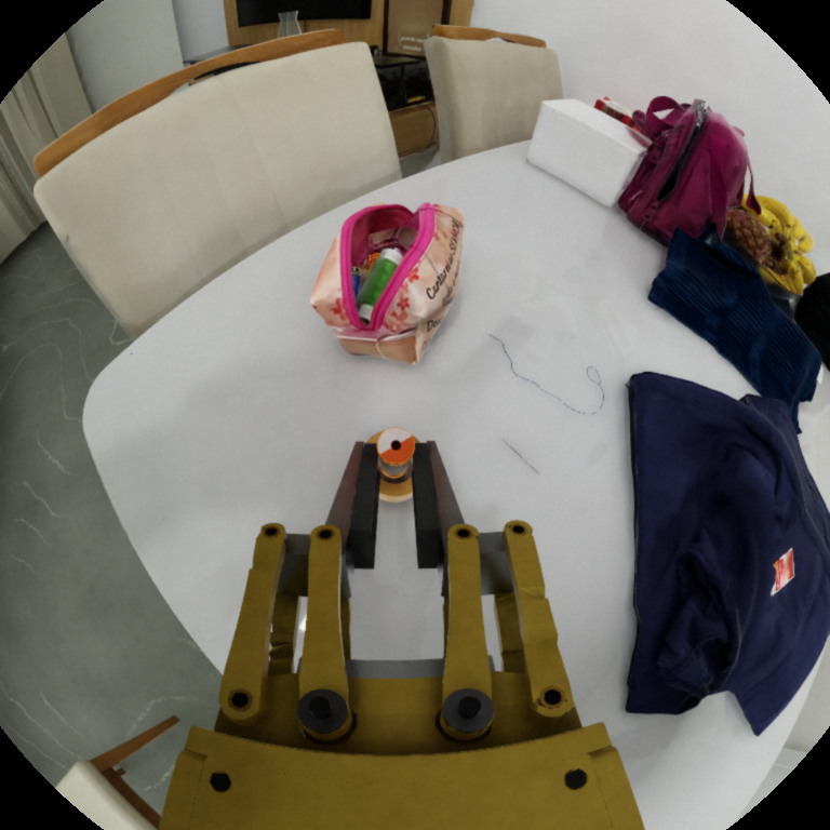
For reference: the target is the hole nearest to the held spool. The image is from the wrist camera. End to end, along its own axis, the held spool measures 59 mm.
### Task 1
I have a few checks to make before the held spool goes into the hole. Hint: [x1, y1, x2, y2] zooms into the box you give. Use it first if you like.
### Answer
[340, 410, 450, 520]
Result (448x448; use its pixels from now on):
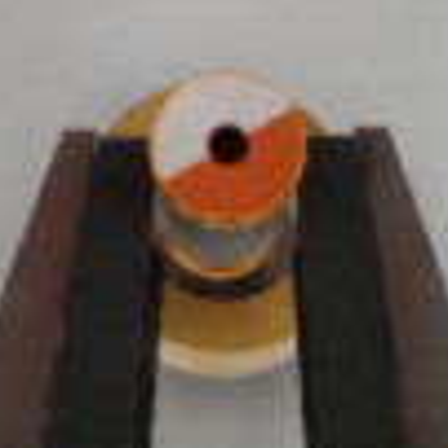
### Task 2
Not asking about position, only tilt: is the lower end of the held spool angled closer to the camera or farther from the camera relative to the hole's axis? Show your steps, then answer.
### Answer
Lower end at (220,221)
50 mm back along its center line: (226,158)
If it were straight, that would be at (232,107)
The difference has a component of 50.7 px closer to the camera
At about 7.94 px/mm, that's 50.7 / 7.94 = 6.4 mm
Its top leans asin(6.4 / 50) = 7° that way, so its lower end points farther from the camera
Final answer: farther
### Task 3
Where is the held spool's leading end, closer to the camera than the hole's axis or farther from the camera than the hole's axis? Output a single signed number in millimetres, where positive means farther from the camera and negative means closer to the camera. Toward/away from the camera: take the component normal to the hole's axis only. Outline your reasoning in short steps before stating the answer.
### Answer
Lower end at (220,221), hole at (220,211)
Gap along the axis ≈ 4.4 mm
Pushed straight in, it lands at (219,228)
Its miss has a component of 16.9 px closer to the camera
Scale that way ≈ 6.19 px/mm
Offset = 16.9 / 6.19 = 2.7 mm
Final answer: -2.7
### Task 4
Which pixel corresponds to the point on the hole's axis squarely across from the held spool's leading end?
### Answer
(221,203)
